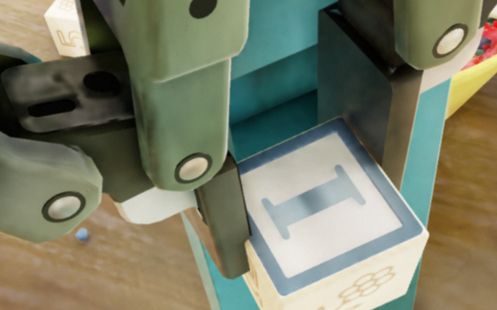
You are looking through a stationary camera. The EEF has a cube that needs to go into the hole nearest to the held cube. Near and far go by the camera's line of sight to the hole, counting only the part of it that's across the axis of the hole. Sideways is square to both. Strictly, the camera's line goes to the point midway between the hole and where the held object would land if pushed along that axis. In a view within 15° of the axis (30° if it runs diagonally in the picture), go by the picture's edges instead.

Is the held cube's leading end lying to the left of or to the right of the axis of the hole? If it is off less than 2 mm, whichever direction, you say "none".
Left
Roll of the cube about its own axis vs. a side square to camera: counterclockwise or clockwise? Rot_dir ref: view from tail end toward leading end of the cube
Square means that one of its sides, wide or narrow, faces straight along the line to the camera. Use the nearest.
Clockwise
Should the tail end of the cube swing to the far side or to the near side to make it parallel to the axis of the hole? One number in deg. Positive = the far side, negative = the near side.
-9.3
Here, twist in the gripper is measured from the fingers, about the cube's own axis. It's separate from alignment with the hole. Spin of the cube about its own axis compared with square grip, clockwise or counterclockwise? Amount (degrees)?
0.7° counterclockwise
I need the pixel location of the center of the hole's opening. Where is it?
(295, 109)
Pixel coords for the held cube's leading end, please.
(276, 180)
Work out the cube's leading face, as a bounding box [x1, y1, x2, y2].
[205, 110, 342, 238]
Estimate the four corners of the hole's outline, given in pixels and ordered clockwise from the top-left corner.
(220, 79), (359, 25), (357, 134), (240, 180)
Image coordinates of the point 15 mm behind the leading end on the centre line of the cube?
(309, 238)
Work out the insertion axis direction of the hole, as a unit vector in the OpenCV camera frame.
[-0.30, -0.72, 0.63]
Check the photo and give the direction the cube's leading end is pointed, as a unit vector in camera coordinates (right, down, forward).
[-0.36, -0.79, 0.49]
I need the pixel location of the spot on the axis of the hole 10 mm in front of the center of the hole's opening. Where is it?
(315, 139)
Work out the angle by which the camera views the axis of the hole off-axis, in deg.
49.1
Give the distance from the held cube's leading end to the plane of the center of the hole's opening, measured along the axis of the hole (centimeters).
1.3
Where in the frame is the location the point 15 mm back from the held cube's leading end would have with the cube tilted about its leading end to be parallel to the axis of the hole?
(307, 233)
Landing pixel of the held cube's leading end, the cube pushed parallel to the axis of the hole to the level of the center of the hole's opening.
(252, 139)
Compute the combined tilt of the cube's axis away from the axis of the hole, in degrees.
9.4
